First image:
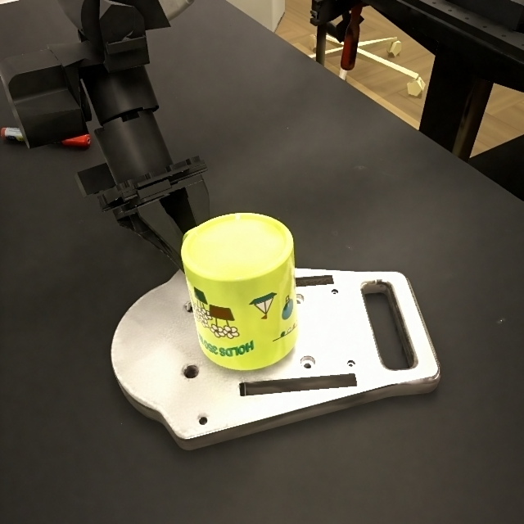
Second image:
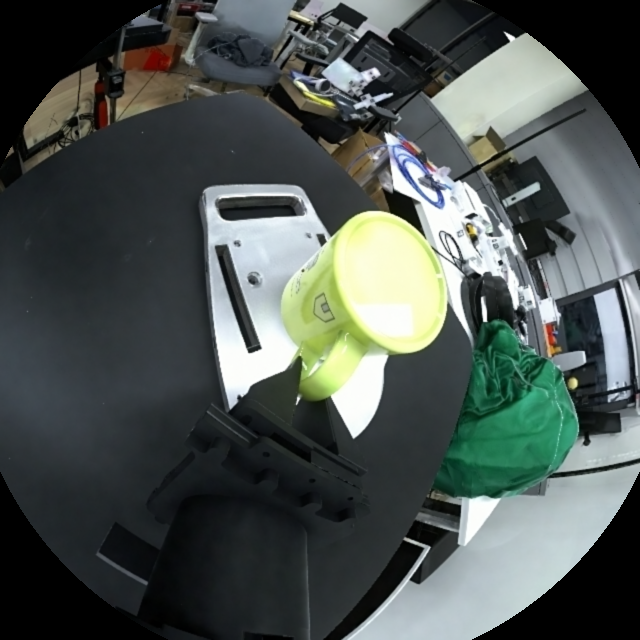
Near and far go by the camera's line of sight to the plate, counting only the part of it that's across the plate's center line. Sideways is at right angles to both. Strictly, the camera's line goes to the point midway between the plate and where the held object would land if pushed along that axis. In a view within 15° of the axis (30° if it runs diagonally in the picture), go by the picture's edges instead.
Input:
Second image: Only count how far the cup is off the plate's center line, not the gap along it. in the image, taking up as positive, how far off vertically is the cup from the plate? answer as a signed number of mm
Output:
-20 mm
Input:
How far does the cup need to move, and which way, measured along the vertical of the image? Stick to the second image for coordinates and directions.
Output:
20 mm toward the top
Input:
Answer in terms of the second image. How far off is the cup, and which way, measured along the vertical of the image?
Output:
20 mm toward the bottom
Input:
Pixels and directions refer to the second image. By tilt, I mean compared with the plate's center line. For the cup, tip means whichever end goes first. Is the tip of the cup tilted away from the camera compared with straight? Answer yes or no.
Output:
yes
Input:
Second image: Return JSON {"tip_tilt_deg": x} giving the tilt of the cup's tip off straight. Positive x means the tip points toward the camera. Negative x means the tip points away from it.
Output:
{"tip_tilt_deg": -9}
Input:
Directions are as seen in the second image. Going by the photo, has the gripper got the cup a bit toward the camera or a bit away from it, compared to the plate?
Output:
A bit away from the camera, 8 mm.
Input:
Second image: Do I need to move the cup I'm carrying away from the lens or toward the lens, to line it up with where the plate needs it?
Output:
I need to move it toward the lens.
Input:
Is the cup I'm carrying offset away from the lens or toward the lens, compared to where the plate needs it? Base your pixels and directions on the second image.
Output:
It's offset away from the lens.
